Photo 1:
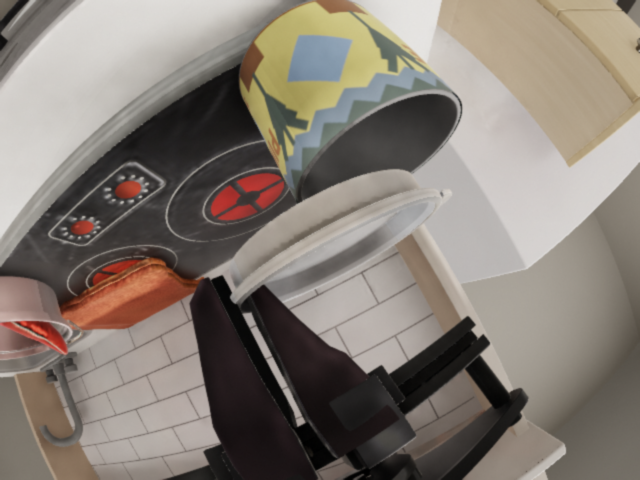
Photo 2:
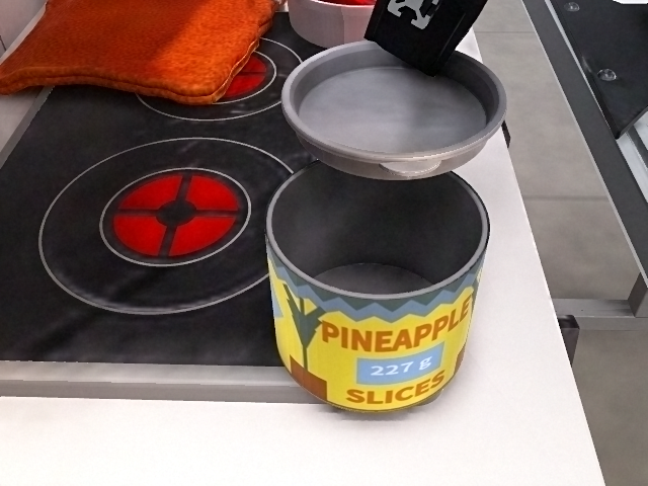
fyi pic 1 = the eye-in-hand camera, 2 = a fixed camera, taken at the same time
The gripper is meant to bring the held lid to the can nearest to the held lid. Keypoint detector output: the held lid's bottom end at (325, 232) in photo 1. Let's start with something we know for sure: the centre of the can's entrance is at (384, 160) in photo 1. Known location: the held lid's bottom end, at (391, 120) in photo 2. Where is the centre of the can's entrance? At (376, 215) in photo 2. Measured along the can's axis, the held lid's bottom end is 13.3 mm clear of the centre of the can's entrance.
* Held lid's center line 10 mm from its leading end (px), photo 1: (341, 263)
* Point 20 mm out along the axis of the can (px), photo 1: (417, 211)
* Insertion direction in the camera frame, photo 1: [-0.45, -0.86, 0.24]
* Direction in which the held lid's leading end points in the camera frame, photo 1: [-0.46, -0.86, 0.24]
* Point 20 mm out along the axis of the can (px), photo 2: (379, 158)
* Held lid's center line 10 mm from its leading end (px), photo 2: (393, 90)
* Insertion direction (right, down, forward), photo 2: [0.02, 0.72, 0.69]
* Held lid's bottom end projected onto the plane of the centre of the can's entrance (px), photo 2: (388, 156)
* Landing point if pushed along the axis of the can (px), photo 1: (304, 194)
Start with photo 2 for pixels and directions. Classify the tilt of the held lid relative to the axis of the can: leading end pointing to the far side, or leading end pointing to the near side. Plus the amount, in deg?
0°
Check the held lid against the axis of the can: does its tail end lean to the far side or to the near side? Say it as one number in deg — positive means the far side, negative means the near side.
0
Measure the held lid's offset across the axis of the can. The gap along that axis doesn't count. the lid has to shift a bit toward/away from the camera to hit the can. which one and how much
toward, 28 mm
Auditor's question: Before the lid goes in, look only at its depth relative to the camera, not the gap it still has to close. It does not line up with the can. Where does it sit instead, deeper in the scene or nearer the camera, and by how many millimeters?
Deeper in the scene, 28 mm
